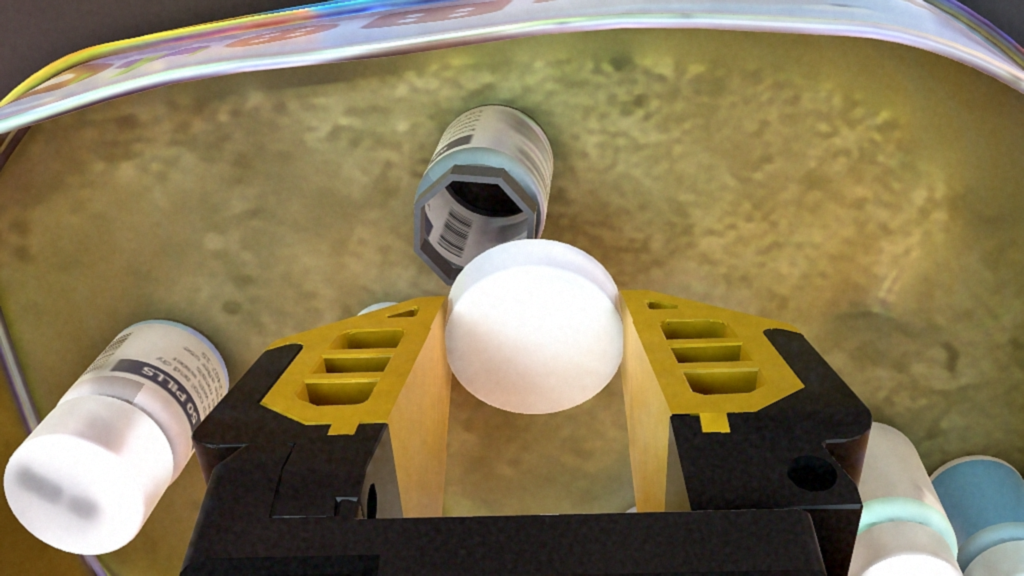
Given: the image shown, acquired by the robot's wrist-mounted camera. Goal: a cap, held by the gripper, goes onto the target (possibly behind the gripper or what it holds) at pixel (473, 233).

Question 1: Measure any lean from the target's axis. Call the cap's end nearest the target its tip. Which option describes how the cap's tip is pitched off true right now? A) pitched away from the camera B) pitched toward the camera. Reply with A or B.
B
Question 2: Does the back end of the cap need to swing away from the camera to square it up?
No
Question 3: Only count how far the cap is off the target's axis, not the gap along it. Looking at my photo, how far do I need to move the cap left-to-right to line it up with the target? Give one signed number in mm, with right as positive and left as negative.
-15.4 mm
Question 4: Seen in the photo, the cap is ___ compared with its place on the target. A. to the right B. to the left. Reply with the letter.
A
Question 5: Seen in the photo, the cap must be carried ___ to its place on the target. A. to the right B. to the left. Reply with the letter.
B
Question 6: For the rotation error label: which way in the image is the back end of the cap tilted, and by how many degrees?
Right, 6°
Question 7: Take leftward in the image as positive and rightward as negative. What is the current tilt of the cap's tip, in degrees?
6°
